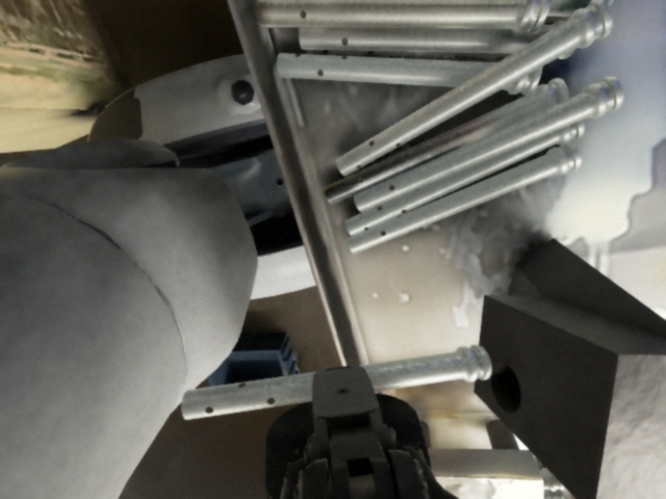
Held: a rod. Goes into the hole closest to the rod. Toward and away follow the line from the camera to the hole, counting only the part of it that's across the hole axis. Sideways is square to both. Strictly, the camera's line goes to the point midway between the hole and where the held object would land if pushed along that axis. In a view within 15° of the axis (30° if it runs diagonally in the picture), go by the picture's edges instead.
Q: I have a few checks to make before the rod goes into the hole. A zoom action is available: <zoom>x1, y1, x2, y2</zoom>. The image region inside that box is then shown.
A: <zoom>320, 260, 550, 490</zoom>
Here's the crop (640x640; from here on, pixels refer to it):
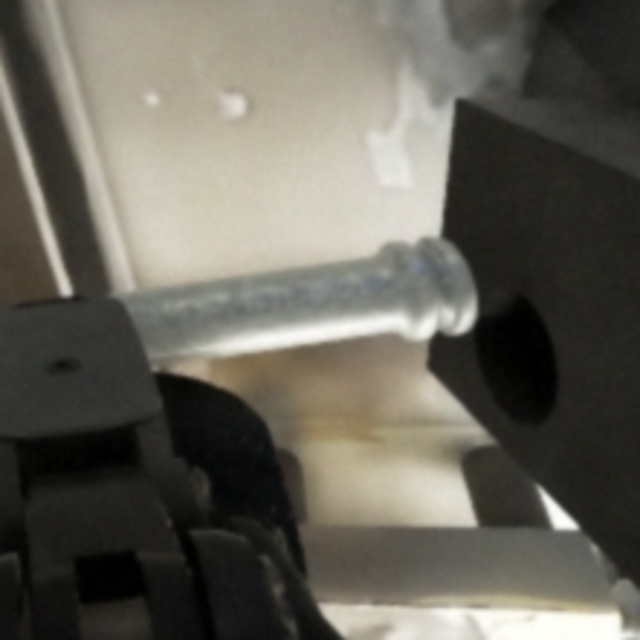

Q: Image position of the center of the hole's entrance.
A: (513, 354)

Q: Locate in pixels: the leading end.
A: (453, 282)

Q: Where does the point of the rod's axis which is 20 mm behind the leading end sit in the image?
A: (330, 300)

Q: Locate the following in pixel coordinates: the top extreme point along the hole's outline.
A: (501, 286)

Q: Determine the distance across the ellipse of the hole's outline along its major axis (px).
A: 144 px

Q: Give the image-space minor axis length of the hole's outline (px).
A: 76 px

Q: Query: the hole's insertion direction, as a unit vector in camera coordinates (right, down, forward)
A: [0.99, 0.04, 0.10]

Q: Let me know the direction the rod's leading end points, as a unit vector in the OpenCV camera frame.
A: [0.99, -0.12, 0.07]

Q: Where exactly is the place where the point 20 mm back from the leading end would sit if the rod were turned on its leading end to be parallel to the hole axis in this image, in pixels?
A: (331, 282)

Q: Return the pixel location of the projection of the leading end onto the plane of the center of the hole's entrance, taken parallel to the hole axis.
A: (507, 283)

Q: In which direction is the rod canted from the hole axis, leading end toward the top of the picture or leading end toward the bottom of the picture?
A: Up

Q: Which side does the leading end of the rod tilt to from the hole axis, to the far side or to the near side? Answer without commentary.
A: Near side
